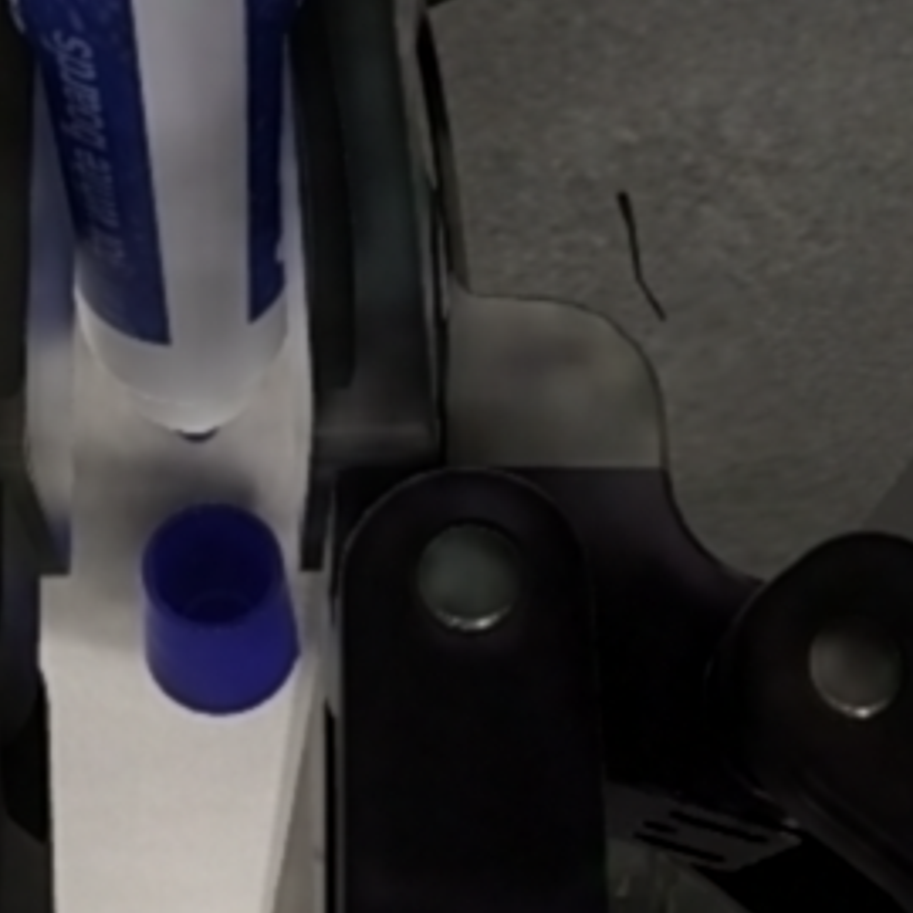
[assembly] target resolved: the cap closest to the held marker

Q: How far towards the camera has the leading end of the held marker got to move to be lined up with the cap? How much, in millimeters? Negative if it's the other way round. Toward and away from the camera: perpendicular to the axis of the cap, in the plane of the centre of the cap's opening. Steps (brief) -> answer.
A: Leading end at (199, 429), cap at (212, 565)
Gap along the axis ≈ 24.3 mm
Pushed straight in, it lands at (211, 539)
Its miss has a component of 26.5 px further from the camera
Scale that way ≈ 8.38 px/mm
Offset = 26.5 / 8.38 = 3.2 mm
Answer: 3.2

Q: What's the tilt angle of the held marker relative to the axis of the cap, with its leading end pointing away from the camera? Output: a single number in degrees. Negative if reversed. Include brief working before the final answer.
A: If it were straight, the held marker would be seen about 29° from end-on
It's seen about 23° from end-on
Its tail end leans 29 - 23 = 6° nearer to the camera, so its leading end points further from the camera
Answer: 6

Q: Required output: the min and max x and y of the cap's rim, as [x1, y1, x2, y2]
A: [150, 510, 275, 622]

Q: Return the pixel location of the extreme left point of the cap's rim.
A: (150, 572)

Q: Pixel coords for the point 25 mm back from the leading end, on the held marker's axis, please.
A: (189, 307)

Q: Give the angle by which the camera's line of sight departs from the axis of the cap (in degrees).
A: 24

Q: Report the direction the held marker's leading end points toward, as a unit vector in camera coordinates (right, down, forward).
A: [0.06, 0.43, 0.90]
